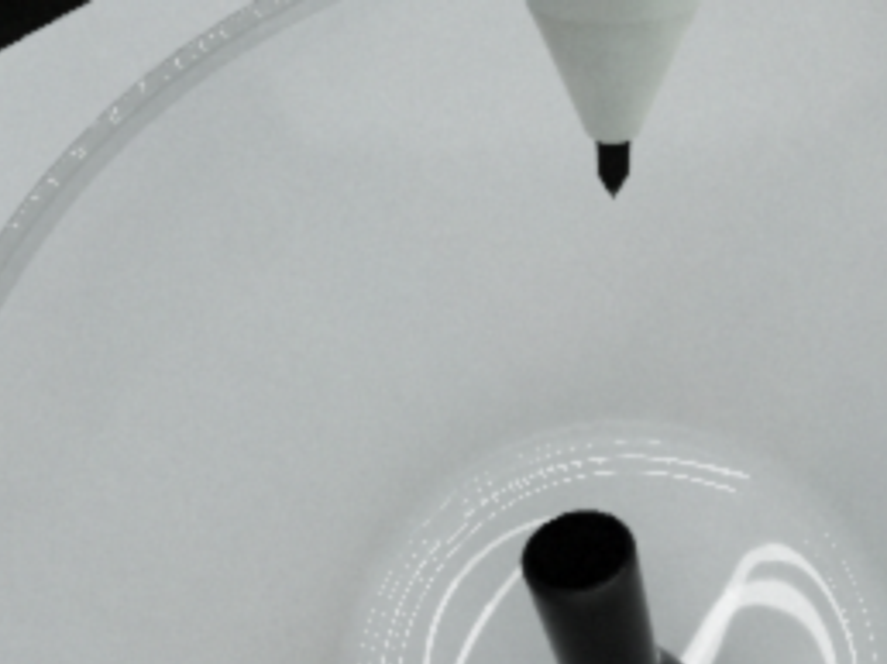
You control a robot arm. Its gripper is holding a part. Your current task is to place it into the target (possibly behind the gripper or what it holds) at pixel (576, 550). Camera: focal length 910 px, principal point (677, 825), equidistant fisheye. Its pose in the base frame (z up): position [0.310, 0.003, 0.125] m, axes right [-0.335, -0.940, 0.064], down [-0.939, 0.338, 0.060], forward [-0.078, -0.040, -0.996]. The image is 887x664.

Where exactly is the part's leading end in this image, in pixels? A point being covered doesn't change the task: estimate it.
(613, 199)
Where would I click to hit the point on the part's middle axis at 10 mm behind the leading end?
(613, 55)
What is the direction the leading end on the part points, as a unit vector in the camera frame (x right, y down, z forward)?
[-0.05, 0.25, 0.97]
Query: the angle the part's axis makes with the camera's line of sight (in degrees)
54 degrees
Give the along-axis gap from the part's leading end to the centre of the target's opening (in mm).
33.8 mm
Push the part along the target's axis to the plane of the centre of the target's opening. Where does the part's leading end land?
(675, 559)
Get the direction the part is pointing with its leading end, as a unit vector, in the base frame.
[-0.29, 0.09, -0.95]
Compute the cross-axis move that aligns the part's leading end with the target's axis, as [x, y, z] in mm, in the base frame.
[4.1, 7.5, -2.2]
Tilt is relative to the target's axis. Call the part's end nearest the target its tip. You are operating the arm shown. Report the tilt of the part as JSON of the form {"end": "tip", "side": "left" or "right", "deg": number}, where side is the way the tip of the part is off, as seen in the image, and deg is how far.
{"end": "tip", "side": "left", "deg": 7}
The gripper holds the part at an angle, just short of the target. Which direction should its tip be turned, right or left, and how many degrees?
Right, 7 degrees
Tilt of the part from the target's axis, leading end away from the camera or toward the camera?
away
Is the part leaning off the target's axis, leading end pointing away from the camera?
yes
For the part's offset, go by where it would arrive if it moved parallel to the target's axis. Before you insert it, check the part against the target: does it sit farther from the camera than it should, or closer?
Closer
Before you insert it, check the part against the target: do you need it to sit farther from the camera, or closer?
Farther
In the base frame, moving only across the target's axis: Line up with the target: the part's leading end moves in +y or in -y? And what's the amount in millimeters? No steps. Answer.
+y, 7.5 mm
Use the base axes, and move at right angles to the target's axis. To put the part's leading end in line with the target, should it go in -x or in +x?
+x
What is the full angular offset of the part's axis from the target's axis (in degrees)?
13 degrees
